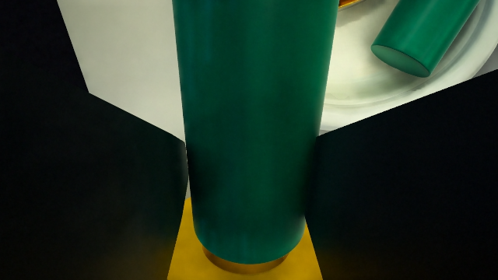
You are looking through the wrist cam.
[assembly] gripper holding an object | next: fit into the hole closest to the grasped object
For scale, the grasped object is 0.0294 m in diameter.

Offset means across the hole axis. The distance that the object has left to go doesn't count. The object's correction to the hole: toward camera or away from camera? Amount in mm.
Away from camera, 21 mm.
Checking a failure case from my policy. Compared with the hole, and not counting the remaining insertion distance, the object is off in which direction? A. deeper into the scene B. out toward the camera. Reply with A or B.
B
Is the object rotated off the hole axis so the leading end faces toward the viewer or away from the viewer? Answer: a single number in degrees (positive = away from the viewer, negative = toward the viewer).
4.7
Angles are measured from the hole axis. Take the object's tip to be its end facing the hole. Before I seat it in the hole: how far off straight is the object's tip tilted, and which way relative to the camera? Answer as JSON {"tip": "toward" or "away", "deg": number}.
{"tip": "away", "deg": 4.7}
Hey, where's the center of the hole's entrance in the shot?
(246, 237)
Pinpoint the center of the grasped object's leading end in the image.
(249, 218)
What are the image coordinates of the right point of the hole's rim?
(291, 239)
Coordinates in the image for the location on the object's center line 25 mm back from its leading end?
(251, 138)
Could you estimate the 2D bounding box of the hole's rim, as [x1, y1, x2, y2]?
[201, 209, 291, 274]
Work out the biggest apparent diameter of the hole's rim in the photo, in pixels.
90
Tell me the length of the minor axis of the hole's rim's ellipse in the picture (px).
65
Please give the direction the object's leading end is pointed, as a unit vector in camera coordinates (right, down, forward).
[-0.02, 0.85, 0.52]
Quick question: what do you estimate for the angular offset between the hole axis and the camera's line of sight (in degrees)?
46.8
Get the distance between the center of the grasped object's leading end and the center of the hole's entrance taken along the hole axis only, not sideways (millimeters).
26
